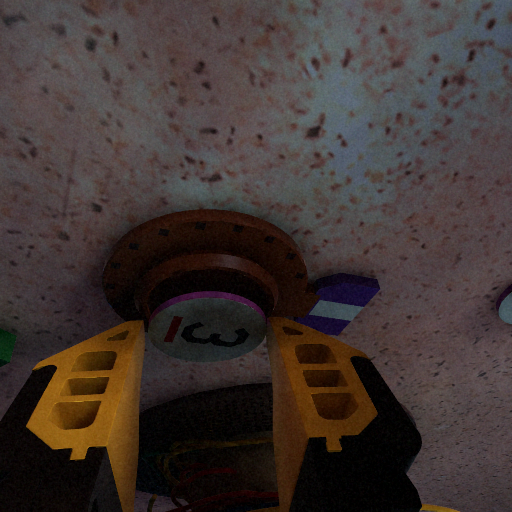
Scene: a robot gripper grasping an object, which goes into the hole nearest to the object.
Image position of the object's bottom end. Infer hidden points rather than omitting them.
(208, 325)

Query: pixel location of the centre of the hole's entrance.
(207, 308)

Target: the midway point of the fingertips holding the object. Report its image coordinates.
(208, 327)

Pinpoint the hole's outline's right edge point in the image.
(269, 306)

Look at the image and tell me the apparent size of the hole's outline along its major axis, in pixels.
124 px

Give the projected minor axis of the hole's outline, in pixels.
70 px

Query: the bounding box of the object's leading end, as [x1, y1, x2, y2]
[148, 290, 266, 354]

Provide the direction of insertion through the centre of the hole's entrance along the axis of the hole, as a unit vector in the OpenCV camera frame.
[-0.08, -0.76, 0.64]

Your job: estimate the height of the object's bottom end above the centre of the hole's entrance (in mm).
4.9 mm

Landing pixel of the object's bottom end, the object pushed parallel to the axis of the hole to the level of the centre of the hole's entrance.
(207, 313)

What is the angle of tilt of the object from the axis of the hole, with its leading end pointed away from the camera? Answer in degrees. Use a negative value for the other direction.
0

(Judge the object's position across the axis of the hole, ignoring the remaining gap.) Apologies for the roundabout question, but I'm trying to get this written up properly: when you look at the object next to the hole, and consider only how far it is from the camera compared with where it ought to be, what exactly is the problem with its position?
It's too far from the camera

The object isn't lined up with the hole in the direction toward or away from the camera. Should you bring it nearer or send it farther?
Nearer

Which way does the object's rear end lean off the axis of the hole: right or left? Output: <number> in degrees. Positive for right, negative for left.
-1

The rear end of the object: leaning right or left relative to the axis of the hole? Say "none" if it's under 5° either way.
none
